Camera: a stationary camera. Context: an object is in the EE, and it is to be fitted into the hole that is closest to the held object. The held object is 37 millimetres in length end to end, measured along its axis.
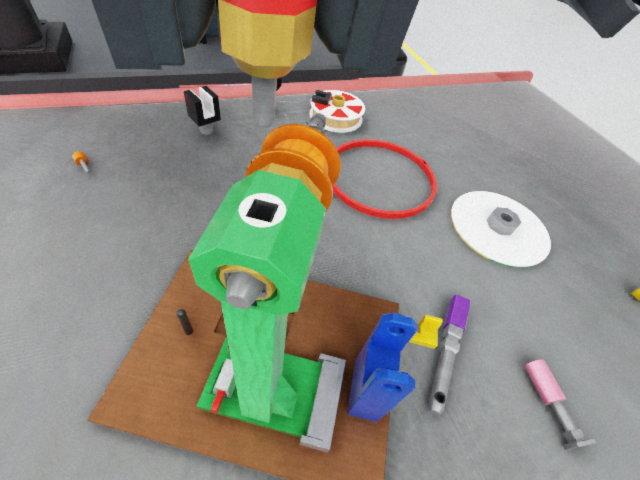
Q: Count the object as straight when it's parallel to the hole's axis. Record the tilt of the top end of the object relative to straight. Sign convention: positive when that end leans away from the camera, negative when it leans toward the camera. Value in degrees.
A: -2°

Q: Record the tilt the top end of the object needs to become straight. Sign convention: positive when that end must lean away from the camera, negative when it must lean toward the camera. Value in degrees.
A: 2°

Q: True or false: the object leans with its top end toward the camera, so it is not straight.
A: True

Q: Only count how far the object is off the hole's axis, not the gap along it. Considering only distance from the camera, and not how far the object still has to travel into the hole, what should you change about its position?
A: Move it closer to the camera

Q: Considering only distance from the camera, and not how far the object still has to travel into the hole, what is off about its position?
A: It is too far from the camera
